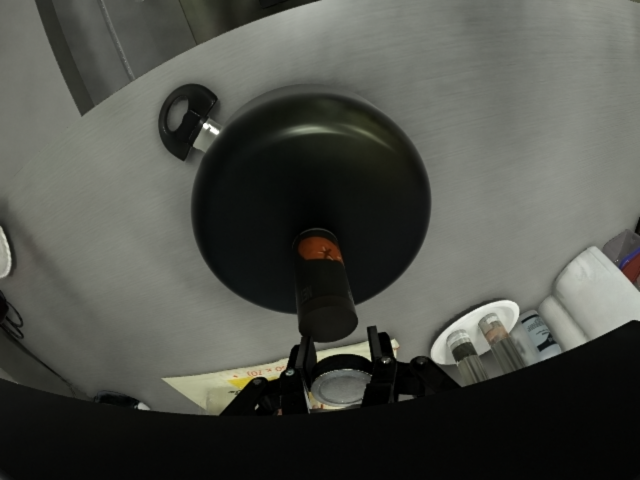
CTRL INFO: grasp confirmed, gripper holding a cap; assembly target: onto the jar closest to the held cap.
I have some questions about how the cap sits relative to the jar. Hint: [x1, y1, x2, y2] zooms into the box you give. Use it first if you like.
[260, 280, 400, 420]
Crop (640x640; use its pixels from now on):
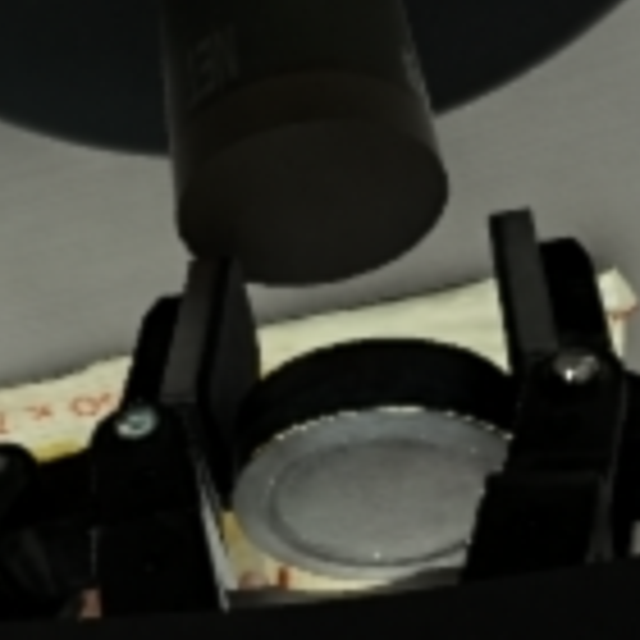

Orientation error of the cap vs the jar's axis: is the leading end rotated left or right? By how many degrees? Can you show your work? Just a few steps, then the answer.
Leading end at (381, 430)
10 mm back along its center line: (384, 488)
If it were straight, that would be at (393, 493)
The difference has a component of 7.9 px left
At about 7.56 px/mm, that's 7.9 / 7.56 = 1.0 mm
Its back end leans asin(1.0 / 10) = 6° that way, so its leading end points right
So: right, 6°

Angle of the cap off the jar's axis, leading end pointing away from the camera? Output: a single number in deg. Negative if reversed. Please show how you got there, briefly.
If it were straight, the cap would be seen about 63° from end-on
It's seen about 53° from end-on
Its back end leans 63 - 53 = 10° closer to the camera, so its leading end points farther from the camera
So: 10

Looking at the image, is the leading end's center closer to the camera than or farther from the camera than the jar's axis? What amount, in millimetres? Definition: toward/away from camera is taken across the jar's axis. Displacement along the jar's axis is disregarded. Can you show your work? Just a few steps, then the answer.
Leading end at (381, 430), jar at (313, 211)
Gap along the axis ≈ 32.1 mm
Pushed straight on, it lands at (345, 248)
Its miss has a component of 42.2 px farther from the camera
Scale that way ≈ 3.91 px/mm
Offset = 42.2 / 3.91 = 10.8 mm
So: farther, 10.8 mm

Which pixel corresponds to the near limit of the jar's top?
(296, 122)

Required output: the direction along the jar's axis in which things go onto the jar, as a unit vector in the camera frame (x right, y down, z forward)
[-0.12, -0.59, 0.80]

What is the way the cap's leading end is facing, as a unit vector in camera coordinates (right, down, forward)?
[0.01, -0.46, 0.89]

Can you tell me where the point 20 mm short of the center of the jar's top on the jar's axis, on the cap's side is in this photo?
(334, 324)
